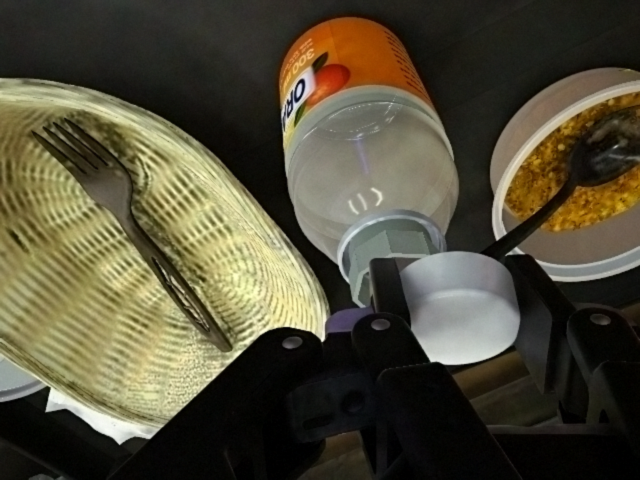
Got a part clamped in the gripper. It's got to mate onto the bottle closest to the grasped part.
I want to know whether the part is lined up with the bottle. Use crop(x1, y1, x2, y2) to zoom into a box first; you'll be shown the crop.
crop(300, 110, 600, 410)
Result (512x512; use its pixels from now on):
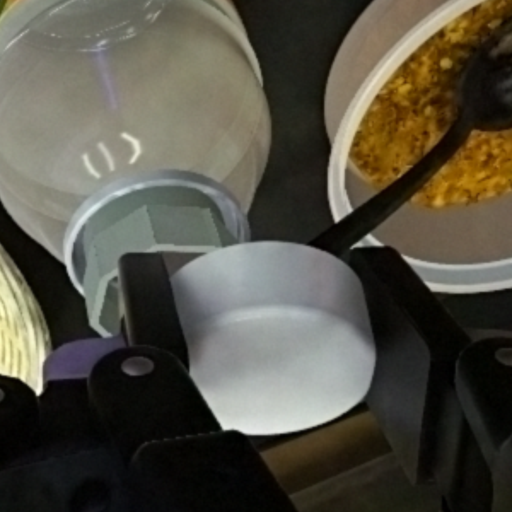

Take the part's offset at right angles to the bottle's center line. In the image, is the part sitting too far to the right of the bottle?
Yes

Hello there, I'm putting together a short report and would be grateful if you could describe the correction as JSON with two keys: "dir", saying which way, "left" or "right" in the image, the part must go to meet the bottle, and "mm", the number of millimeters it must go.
{"dir": "left", "mm": 13}

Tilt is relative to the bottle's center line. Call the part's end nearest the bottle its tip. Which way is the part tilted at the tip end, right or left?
Right

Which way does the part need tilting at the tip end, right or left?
Left

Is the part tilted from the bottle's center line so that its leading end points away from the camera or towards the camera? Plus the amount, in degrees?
towards, 3.3 degrees

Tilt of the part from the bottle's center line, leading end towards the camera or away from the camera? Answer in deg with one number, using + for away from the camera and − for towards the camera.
-3.3

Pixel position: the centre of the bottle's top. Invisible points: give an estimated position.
(172, 305)

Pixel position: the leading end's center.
(258, 310)

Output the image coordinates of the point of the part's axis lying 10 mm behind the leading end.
(264, 359)

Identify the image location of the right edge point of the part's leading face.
(365, 292)

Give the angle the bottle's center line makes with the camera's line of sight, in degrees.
46.4 degrees

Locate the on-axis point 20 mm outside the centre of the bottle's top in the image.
(199, 395)

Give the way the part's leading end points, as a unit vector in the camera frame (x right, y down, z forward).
[0.06, -0.72, 0.69]

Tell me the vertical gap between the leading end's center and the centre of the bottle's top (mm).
5 mm

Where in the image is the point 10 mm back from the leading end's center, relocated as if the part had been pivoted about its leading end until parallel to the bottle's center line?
(275, 354)

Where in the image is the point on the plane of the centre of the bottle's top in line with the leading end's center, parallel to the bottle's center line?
(249, 287)

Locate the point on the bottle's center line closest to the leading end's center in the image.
(179, 328)
